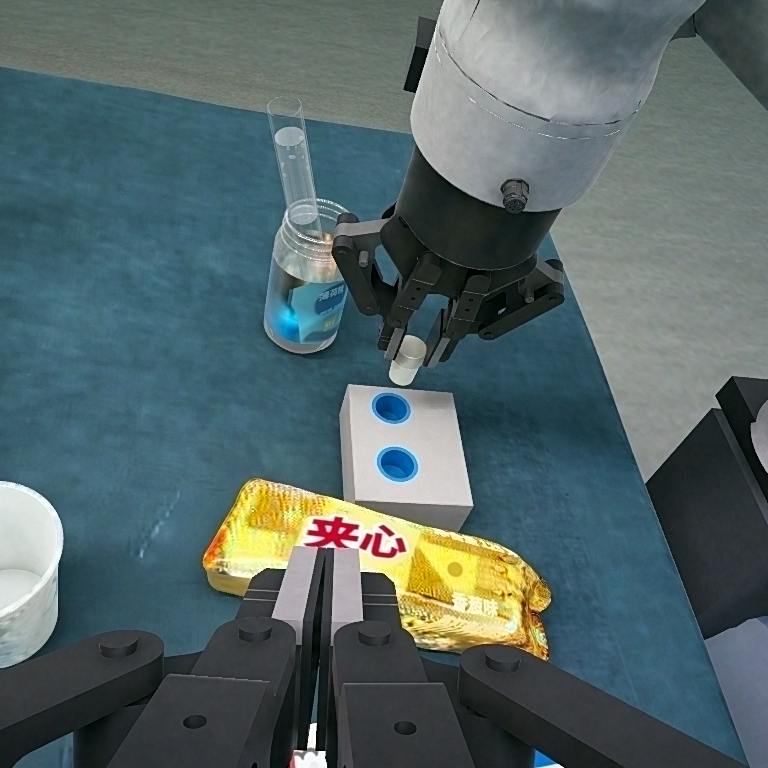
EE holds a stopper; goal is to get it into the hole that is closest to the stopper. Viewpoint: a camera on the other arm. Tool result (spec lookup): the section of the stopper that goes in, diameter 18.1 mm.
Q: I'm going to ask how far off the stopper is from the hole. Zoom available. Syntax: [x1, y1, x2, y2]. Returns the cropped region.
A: [320, 310, 460, 450]
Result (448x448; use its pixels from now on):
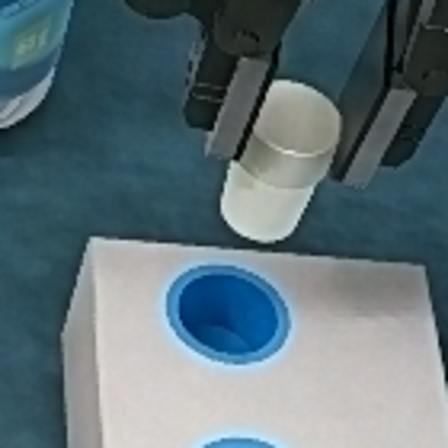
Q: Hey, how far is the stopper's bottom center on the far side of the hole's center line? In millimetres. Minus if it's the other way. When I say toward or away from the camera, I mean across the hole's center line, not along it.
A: 3.1
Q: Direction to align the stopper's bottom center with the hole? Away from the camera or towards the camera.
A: towards
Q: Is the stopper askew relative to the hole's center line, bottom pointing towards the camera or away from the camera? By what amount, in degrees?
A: 0°
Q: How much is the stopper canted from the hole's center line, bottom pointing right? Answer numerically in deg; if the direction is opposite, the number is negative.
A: 0
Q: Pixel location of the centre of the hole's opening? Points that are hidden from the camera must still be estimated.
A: x=228, y=313
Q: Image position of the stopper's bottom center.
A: x=258, y=213
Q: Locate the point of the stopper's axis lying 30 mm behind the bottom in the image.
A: x=294, y=115
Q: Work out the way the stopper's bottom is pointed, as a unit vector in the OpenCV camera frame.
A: [-0.22, 0.65, 0.73]
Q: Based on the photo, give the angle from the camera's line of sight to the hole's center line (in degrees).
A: 41°
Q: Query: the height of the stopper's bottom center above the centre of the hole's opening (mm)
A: 29.6 mm
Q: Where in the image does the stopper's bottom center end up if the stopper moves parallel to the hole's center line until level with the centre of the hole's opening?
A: x=226, y=301
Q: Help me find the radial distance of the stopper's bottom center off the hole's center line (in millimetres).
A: 3.3 mm
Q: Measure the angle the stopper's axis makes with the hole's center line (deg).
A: 0°
